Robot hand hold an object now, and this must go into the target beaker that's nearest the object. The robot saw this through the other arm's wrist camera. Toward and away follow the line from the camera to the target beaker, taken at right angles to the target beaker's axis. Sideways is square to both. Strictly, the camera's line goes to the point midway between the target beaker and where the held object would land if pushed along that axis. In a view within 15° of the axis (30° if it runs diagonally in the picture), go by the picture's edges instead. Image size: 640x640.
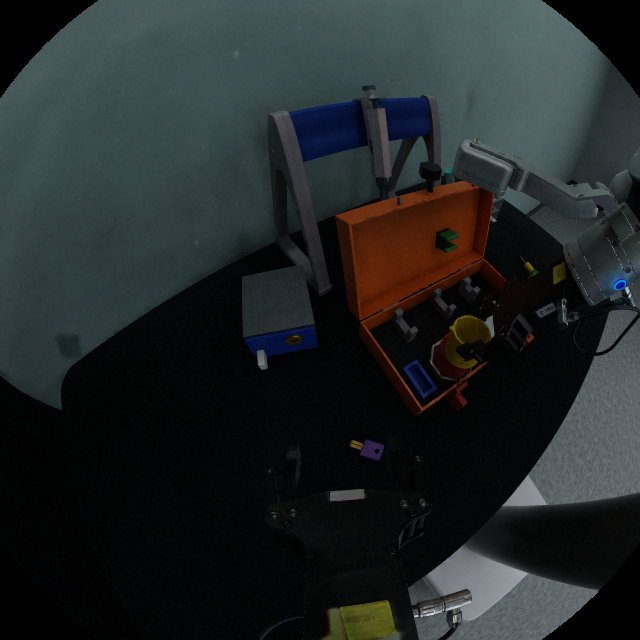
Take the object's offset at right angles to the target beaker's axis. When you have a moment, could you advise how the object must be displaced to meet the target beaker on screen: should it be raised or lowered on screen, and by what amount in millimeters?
Raised, 4 mm

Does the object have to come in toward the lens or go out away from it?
out

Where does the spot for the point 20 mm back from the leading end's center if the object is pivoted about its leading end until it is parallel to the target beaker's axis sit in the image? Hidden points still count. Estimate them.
(468, 344)

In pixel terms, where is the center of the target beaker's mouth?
(460, 349)

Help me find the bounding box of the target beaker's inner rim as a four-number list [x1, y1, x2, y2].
[442, 332, 476, 366]

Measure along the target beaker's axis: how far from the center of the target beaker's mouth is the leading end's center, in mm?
15 mm

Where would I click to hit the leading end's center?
(461, 352)

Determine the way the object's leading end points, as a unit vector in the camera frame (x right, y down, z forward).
[0.12, 0.64, 0.76]

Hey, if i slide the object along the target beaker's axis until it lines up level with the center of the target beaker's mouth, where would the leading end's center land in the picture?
(457, 357)

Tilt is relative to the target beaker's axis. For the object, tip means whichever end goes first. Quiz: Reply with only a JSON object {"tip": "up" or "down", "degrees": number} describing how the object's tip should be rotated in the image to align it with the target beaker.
{"tip": "up", "degrees": 8.1}

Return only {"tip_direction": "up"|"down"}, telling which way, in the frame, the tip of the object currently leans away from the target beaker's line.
{"tip_direction": "down"}

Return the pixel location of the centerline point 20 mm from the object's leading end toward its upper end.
(466, 343)
